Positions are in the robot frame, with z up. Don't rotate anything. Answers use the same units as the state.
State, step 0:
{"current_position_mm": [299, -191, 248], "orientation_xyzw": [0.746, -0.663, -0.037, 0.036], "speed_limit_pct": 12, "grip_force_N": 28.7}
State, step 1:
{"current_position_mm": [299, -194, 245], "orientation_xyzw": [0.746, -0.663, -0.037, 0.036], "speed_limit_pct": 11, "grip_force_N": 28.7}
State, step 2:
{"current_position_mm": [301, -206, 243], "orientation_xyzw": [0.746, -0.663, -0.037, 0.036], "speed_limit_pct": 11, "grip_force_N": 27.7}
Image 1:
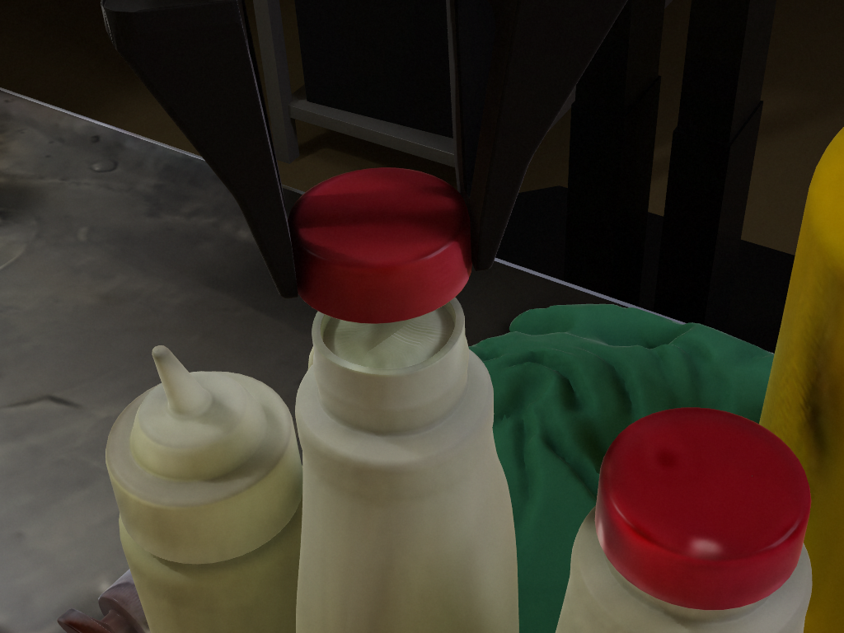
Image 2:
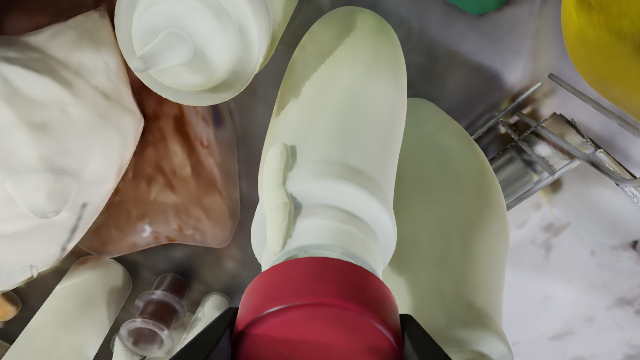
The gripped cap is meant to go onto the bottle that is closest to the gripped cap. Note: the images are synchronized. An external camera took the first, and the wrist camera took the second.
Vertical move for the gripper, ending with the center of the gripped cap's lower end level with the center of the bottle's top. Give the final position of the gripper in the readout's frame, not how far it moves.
[301, -206, 231]
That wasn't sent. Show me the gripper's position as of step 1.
[299, -194, 245]
